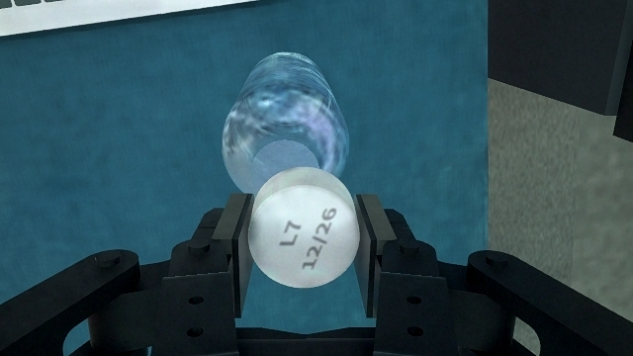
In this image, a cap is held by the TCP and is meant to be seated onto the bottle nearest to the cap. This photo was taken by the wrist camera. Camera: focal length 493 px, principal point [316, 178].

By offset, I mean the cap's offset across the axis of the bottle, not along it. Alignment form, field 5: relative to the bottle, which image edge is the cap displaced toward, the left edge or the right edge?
Right edge
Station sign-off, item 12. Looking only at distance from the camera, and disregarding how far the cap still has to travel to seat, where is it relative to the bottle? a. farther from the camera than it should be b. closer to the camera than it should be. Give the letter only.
a
